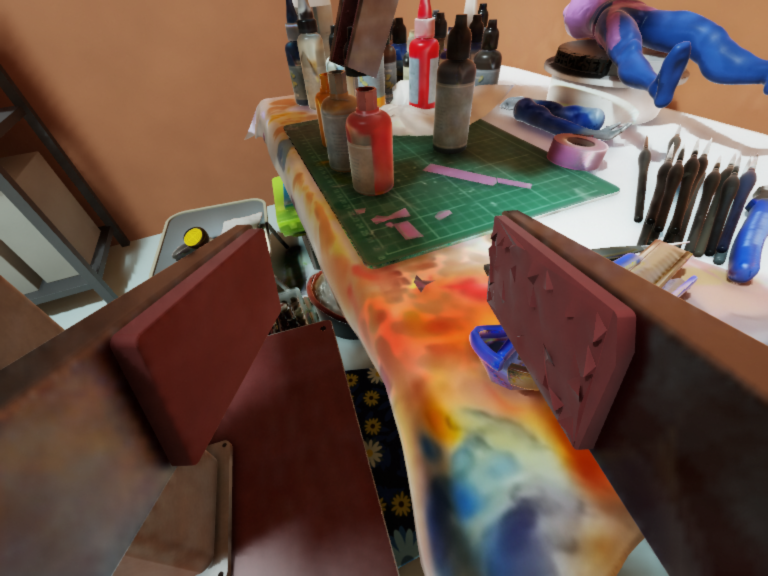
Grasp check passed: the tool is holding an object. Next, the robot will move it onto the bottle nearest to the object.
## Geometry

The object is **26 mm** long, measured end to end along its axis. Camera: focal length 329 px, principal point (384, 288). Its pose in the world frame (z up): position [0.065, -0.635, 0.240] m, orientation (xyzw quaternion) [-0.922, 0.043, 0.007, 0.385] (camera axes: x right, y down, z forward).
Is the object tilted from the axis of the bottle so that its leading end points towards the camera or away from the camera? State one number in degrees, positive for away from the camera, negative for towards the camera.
-2
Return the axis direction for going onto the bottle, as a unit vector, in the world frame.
[0.00, 0.00, -1.00]
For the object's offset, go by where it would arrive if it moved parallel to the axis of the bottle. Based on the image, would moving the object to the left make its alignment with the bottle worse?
Yes
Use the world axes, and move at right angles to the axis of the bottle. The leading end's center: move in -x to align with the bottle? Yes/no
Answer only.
no
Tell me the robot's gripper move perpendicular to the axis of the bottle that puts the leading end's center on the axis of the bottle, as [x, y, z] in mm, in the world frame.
[3.9, -6.8, 0.0]
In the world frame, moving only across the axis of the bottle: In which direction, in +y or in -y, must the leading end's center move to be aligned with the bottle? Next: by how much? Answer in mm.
Unclear from this view: somewhere between 10.0 mm -y and 2.0 mm +y. I'd look again from closer, or from another side.
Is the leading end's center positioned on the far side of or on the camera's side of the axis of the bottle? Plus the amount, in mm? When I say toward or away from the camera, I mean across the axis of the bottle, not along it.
Hard to tell from this view: probably between 0.0 mm and 11.0 mm to the far side. I'd look again from closer, or from another side.
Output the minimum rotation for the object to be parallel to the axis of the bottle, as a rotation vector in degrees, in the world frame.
[2, 0, 0]
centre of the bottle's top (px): (365, 88)
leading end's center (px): (359, 74)
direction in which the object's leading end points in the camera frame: [0.05, 0.73, 0.68]
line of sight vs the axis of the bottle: 77°
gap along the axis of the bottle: 7.8 mm
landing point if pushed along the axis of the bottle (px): (360, 86)
